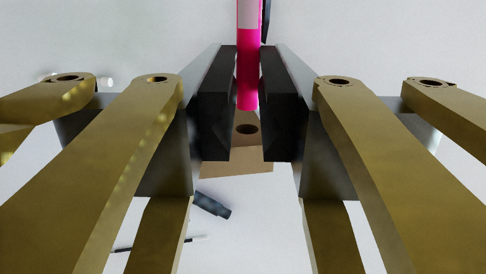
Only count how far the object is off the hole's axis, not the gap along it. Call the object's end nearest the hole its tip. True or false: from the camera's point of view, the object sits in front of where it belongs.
True
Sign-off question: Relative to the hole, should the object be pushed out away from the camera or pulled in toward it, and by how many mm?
Out away from the camera, 4.3 mm
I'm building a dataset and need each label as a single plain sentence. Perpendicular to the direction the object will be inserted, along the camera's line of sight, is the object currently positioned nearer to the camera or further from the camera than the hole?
It is positioned nearer to the camera.
